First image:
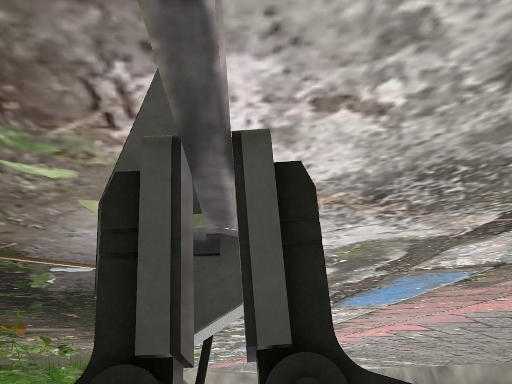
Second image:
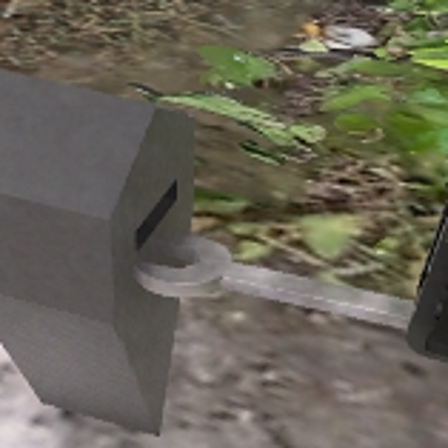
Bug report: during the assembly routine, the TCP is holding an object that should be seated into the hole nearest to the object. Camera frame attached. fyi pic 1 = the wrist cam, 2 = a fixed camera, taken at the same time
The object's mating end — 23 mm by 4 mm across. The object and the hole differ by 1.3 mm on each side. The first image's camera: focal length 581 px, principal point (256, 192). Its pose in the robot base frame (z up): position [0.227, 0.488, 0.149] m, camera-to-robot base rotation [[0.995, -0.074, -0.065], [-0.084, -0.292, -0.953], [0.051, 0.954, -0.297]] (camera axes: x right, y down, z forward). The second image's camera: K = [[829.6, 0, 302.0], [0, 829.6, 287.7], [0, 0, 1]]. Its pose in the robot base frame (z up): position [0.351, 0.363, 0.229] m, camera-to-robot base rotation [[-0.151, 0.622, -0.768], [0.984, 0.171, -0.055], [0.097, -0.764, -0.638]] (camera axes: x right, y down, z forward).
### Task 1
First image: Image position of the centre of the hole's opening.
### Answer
(178, 246)
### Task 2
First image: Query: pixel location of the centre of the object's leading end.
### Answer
(223, 236)
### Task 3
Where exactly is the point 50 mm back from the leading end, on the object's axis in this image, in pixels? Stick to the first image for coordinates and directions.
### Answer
(215, 192)
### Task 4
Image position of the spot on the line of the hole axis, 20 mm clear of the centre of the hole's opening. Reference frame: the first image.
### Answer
(171, 231)
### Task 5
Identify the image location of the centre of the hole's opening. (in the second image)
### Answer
(157, 214)
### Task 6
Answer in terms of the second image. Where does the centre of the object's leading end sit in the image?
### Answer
(141, 255)
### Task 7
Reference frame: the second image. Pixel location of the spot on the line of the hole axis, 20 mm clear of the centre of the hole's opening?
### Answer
(235, 233)
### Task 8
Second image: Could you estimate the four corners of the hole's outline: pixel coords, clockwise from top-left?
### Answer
(177, 177), (177, 199), (135, 254), (135, 231)
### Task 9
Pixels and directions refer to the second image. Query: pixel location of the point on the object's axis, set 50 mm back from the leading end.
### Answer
(352, 302)
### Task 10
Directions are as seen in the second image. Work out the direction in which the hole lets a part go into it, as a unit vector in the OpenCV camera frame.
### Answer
[-0.96, -0.24, 0.14]
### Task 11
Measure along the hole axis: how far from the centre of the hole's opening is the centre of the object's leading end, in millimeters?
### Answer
2 mm
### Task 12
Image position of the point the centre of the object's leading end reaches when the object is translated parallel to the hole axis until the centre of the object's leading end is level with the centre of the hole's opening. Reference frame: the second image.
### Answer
(133, 253)
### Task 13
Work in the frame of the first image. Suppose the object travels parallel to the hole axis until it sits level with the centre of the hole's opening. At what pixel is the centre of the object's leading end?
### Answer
(223, 238)
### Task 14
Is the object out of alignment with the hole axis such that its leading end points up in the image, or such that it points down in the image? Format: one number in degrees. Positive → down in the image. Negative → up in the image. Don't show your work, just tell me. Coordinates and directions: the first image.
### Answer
-2
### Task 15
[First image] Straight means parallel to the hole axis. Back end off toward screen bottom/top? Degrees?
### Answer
Toward screen bottom, 2°
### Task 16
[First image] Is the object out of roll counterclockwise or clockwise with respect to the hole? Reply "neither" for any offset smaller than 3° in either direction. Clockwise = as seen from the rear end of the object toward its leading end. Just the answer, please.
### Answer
Clockwise
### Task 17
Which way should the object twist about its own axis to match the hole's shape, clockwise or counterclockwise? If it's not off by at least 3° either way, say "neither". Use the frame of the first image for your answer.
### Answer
Counterclockwise
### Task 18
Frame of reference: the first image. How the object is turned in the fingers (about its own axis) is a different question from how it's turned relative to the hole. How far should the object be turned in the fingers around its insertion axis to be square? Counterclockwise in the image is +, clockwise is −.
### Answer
9°
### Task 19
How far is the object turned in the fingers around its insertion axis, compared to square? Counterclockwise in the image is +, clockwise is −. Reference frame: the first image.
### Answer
-9°
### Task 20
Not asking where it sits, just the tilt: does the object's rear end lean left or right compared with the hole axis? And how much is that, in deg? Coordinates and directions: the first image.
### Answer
Left, 1°
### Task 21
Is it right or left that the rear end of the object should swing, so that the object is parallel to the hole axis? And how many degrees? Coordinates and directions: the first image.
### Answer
Right, 1°
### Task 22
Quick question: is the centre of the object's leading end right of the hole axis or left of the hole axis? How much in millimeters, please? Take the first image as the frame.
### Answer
Right, 14 mm
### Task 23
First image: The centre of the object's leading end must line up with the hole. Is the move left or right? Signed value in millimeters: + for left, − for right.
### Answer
14
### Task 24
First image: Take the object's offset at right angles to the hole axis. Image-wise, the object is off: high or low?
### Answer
High
